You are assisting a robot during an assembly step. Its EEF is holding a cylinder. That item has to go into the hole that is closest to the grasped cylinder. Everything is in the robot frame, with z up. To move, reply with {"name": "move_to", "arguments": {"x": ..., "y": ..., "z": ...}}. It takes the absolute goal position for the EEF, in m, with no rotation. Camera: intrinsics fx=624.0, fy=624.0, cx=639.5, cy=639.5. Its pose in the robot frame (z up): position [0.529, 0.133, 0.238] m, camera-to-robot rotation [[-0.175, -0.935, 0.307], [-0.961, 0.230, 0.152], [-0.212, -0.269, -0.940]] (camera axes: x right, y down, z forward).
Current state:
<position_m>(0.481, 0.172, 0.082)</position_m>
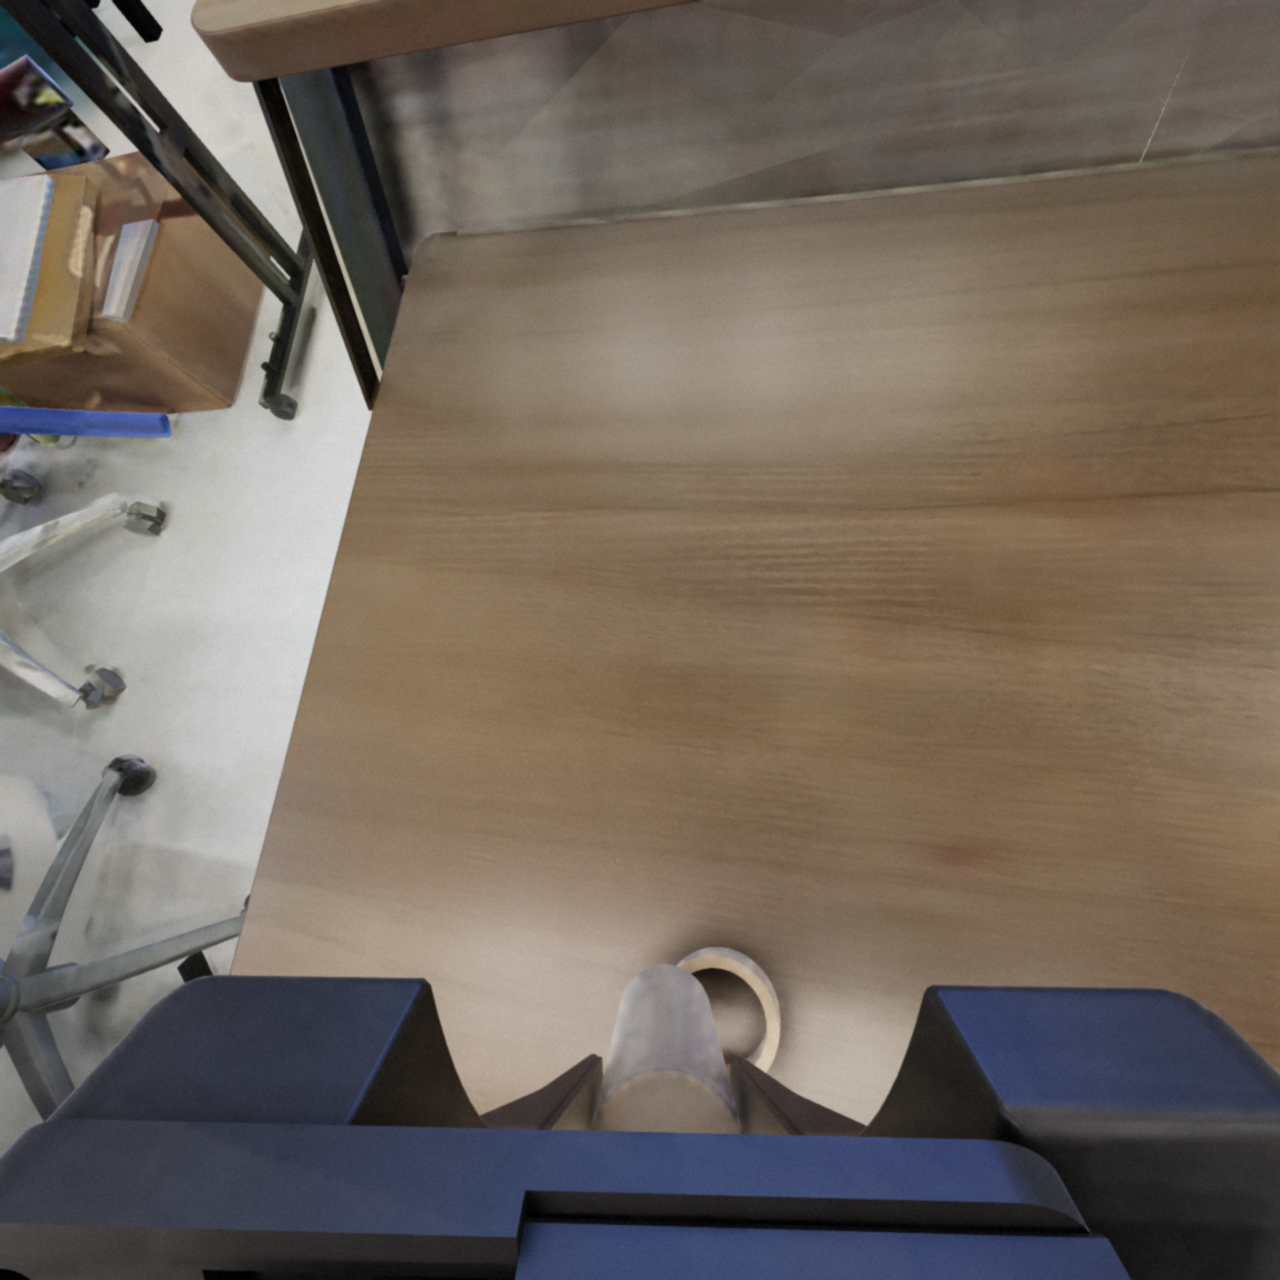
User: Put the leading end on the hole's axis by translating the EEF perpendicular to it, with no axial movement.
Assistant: {"name": "move_to", "arguments": {"x": 0.474, "y": 0.158, "z": 0.082}}

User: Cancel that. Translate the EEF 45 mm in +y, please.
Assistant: {"name": "move_to", "arguments": {"x": 0.481, "y": 0.217, "z": 0.082}}
